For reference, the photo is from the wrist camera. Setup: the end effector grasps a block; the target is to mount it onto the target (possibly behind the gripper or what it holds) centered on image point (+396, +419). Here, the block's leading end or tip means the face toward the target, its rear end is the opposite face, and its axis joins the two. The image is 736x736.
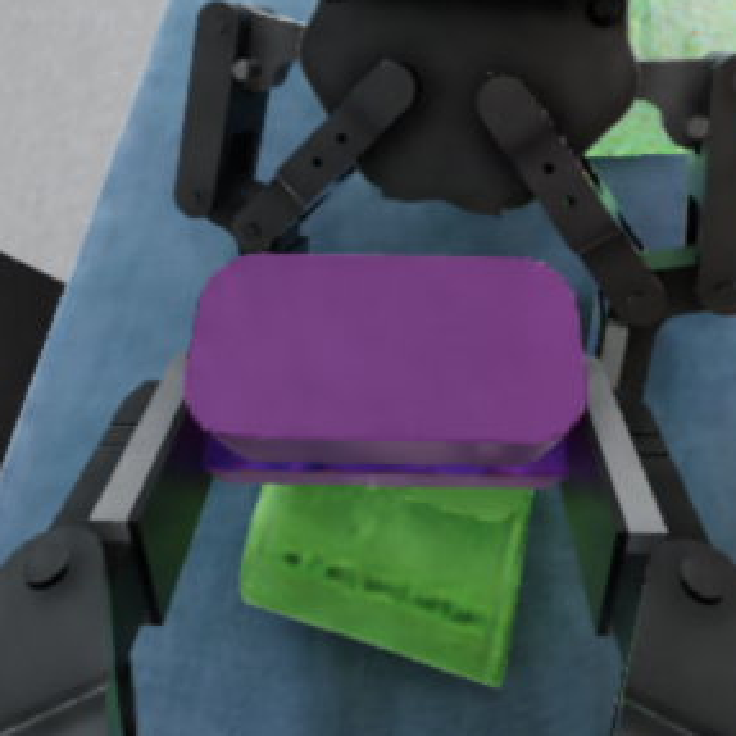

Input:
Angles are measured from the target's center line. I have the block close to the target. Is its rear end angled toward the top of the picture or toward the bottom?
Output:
Top

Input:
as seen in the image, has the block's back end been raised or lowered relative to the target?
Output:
it's been raised.

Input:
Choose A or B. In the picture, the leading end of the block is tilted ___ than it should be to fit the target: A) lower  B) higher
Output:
A

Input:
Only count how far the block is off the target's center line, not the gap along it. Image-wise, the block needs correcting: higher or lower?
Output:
Lower

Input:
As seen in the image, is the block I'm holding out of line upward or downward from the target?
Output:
upward

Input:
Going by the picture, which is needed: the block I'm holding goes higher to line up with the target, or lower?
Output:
lower

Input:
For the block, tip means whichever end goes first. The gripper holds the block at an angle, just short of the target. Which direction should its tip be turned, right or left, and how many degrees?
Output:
Right, 7 degrees

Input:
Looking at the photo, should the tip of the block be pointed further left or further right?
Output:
It should be pointed further right.

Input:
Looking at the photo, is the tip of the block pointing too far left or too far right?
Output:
It's pointing too far left.

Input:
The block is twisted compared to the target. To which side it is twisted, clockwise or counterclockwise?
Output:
Counterclockwise

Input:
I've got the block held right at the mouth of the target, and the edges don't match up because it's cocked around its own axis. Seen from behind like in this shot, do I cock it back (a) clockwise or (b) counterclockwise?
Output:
a
